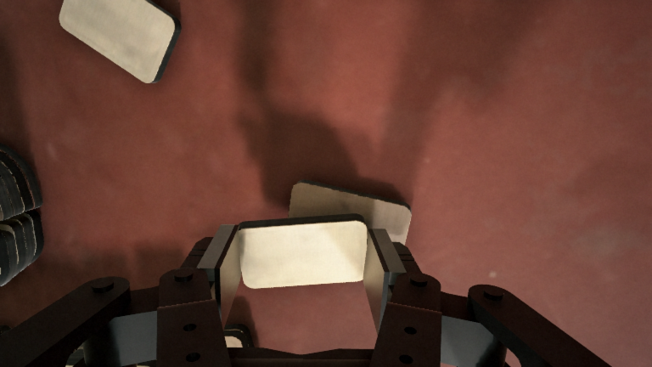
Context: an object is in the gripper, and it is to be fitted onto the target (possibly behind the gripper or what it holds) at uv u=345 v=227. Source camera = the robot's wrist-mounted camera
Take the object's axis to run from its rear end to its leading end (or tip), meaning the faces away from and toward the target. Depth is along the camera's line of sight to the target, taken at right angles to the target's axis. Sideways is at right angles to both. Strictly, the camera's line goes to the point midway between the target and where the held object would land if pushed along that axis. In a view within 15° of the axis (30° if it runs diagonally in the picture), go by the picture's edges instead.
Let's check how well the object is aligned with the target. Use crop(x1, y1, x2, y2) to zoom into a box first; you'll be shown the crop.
crop(180, 87, 460, 367)
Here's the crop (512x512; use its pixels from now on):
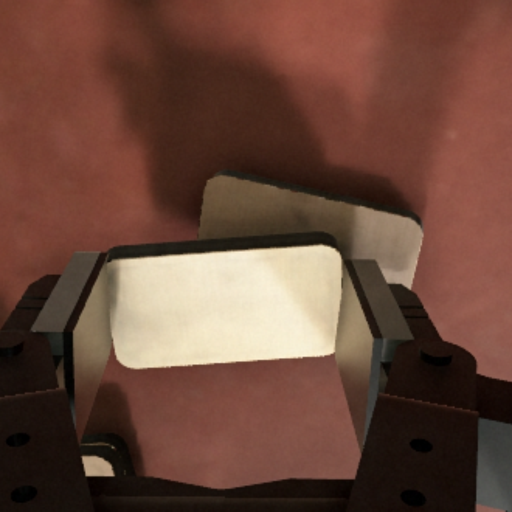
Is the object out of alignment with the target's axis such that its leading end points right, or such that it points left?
left
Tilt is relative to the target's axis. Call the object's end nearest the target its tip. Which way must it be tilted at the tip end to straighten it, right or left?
right
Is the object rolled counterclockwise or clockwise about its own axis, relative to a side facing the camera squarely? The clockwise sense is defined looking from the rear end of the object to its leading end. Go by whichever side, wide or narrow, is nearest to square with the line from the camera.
counterclockwise
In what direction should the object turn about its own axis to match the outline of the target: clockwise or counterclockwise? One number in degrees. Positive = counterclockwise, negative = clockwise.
-12
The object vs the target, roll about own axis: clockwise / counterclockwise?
counterclockwise
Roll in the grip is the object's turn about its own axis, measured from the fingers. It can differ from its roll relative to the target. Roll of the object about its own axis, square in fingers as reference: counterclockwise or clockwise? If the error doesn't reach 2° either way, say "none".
counterclockwise
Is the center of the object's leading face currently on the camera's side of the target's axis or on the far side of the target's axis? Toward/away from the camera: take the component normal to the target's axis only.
far side
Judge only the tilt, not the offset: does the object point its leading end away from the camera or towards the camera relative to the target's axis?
towards
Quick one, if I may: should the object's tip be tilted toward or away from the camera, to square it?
Away
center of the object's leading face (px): (225, 294)
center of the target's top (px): (302, 257)
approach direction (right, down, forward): [0.23, -0.26, 0.94]
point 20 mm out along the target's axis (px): (282, 295)
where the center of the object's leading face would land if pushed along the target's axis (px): (239, 273)
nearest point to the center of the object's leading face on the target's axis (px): (291, 278)
